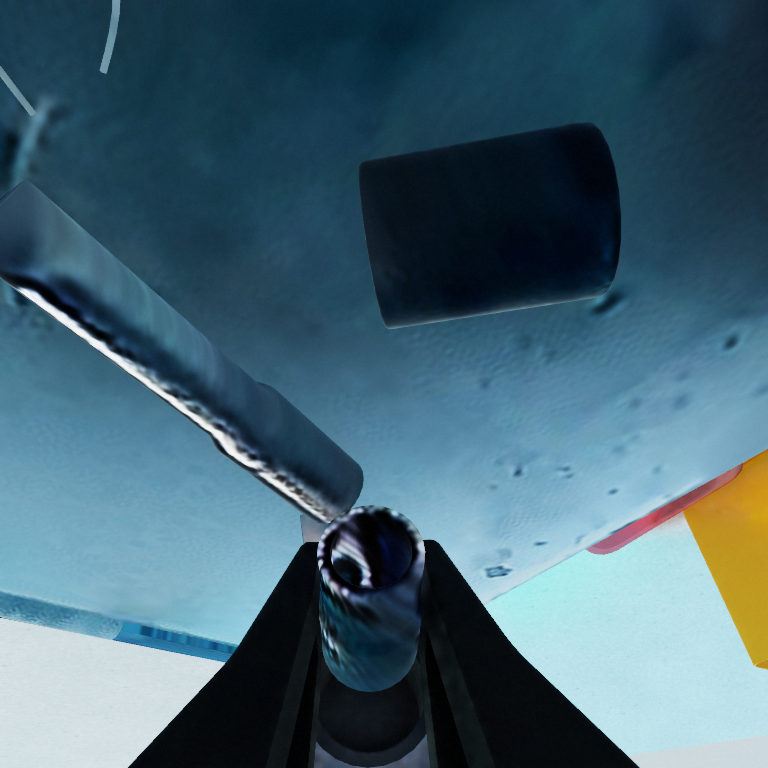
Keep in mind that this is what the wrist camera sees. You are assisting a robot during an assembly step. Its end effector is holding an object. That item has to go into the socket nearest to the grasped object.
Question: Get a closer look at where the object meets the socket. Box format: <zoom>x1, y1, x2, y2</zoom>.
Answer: <zoom>180, 428, 520, 768</zoom>
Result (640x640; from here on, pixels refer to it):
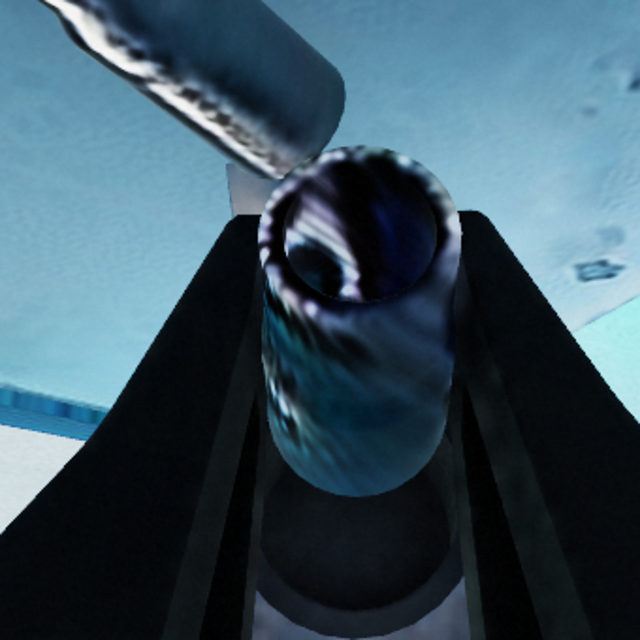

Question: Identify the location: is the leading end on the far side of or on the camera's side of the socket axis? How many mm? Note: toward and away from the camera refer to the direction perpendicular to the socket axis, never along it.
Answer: 2 mm to the far side

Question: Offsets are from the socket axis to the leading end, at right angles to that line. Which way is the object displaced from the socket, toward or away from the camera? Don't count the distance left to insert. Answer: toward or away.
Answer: away

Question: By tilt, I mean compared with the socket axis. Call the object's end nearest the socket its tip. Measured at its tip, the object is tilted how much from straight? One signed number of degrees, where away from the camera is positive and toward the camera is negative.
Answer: -2°

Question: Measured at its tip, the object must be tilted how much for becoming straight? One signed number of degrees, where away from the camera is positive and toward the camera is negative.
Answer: +2°

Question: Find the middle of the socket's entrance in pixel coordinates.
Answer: (356,489)

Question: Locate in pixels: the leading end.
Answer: (357,403)

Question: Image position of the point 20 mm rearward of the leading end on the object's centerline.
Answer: (359,304)

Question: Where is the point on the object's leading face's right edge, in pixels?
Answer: (447,406)

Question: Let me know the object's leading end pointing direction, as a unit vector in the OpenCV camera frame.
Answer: [-0.02, 0.73, 0.68]

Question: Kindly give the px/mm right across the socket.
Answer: 9.1

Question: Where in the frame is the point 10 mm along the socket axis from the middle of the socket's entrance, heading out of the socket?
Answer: (357,455)

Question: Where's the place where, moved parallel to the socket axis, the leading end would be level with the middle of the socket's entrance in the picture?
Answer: (354,467)

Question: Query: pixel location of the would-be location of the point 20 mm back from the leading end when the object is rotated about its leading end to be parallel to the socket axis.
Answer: (362,310)
